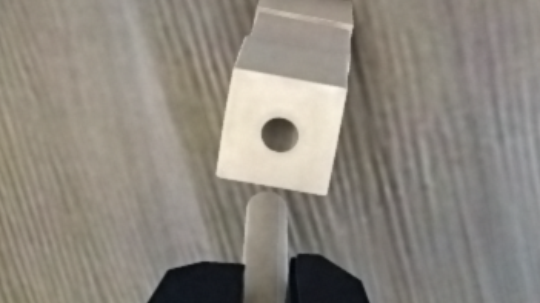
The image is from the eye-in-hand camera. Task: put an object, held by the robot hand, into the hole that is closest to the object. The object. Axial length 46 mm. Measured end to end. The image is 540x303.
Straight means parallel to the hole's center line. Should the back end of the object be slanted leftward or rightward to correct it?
It should be slanted leftward.
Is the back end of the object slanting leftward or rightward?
It slants rightward.
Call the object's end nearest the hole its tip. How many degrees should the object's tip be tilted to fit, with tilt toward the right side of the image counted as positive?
4°
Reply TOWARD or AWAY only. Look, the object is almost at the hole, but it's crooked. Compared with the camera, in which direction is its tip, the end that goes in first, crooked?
AWAY
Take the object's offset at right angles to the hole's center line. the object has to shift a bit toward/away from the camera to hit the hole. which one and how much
toward, 2 mm
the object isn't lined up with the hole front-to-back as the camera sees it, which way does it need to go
forward, toward the camera
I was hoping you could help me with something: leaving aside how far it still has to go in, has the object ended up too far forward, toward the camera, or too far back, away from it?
back
